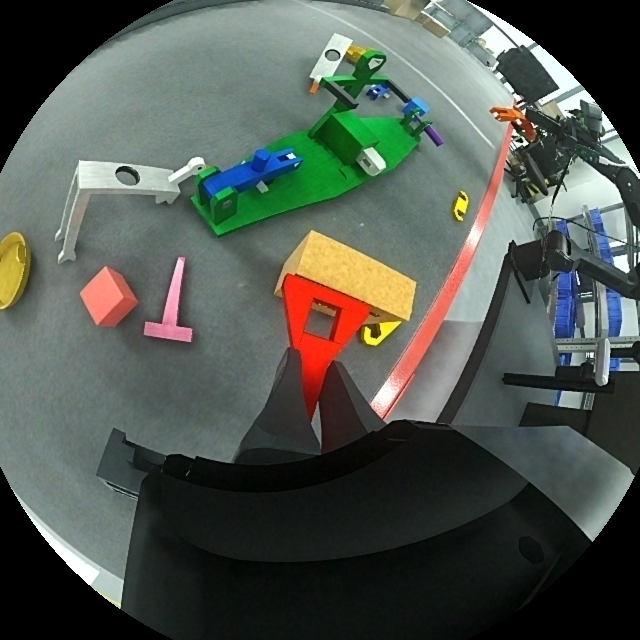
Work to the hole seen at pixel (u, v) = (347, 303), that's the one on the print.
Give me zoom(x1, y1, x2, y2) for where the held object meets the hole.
zoom(220, 200, 440, 420)
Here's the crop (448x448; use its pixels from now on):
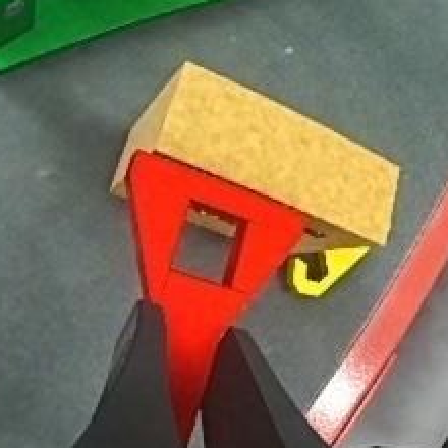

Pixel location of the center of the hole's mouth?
(259, 211)

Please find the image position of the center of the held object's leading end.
(223, 185)

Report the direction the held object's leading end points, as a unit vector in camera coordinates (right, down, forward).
[0.27, -0.95, 0.16]

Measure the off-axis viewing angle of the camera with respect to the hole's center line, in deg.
75 deg

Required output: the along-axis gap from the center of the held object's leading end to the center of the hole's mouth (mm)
3.4 mm

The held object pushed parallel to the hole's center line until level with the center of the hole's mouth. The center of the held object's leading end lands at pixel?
(226, 175)

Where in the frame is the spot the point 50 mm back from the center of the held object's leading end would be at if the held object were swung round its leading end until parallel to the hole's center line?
(178, 339)

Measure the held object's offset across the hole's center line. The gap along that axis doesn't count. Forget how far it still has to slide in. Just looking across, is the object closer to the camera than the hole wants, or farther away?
closer

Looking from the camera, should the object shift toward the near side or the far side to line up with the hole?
Far side

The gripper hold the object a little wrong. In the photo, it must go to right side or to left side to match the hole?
Right side
